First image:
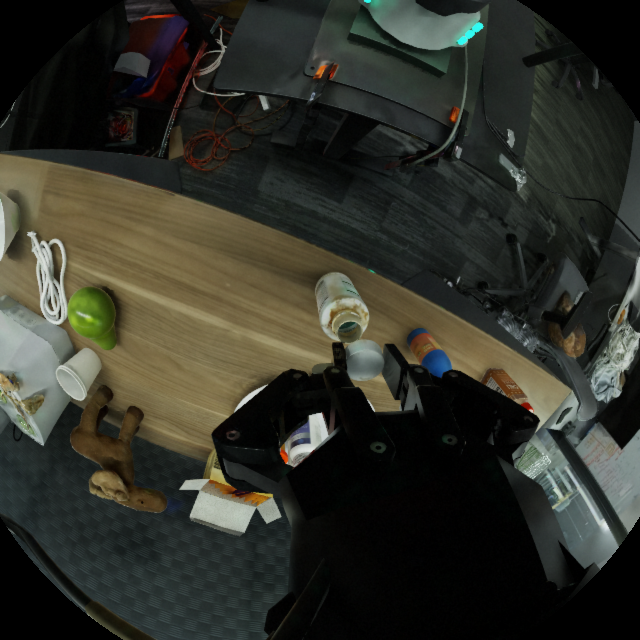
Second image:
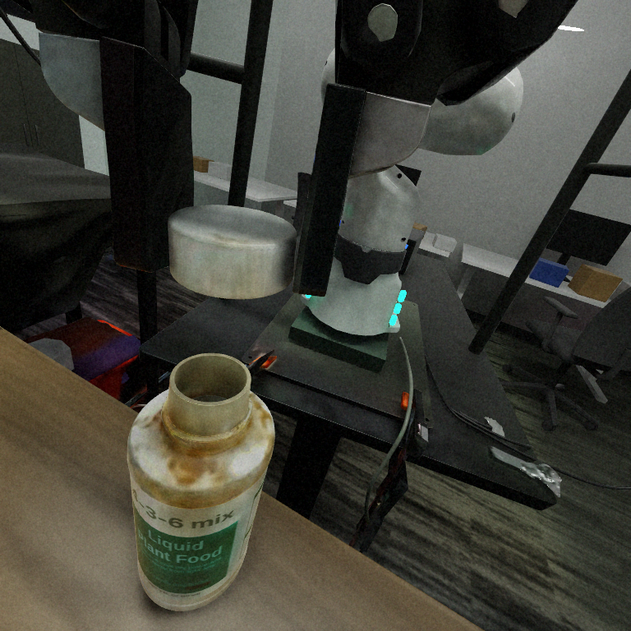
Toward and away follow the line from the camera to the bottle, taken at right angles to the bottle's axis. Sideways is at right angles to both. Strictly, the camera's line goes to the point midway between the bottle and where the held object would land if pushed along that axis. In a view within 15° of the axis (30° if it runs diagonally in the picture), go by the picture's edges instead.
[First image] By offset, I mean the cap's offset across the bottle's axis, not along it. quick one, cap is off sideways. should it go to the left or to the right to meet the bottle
to the left
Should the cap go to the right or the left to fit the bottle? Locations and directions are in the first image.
It should go to the left.
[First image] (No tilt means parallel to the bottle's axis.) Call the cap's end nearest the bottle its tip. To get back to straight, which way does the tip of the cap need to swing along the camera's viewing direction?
Away from the camera
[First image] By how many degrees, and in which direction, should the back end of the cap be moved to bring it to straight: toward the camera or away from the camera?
2°, toward the camera
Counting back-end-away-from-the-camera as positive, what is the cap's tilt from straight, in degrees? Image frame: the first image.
2 degrees
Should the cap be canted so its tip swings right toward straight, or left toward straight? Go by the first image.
Left
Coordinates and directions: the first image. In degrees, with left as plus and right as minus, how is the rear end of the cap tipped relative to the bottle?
+4°
